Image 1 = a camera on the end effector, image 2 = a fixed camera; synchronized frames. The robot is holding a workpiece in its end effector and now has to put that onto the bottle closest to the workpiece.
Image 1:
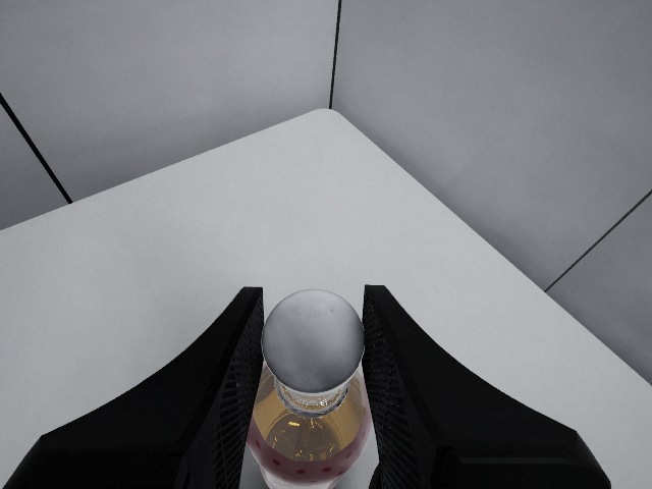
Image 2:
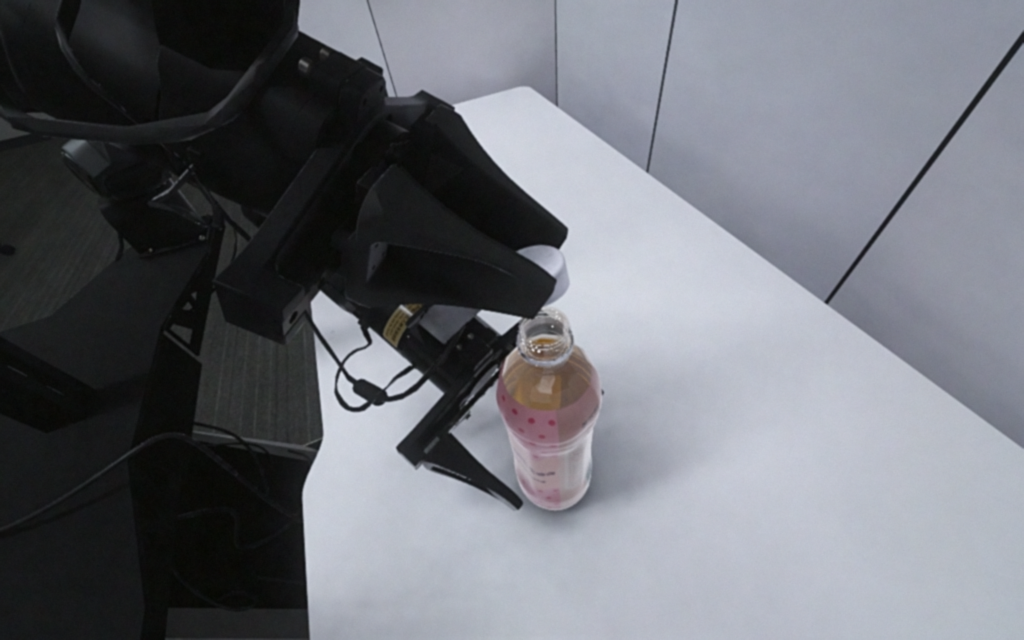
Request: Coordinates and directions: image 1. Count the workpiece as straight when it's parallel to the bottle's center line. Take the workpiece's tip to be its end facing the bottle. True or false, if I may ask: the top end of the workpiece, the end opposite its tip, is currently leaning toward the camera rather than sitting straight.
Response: True
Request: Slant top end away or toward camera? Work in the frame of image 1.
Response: away
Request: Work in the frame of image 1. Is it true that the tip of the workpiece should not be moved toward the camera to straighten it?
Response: No
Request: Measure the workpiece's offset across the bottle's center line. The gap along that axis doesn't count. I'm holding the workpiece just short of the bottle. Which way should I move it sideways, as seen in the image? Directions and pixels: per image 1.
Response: Right.
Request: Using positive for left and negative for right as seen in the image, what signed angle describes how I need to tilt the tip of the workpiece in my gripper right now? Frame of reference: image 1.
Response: 3°
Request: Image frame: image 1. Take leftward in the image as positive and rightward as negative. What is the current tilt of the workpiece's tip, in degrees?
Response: -3°
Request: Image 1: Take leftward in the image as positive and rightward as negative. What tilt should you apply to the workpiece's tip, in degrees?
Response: 3°
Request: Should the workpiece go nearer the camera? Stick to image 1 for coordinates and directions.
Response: No
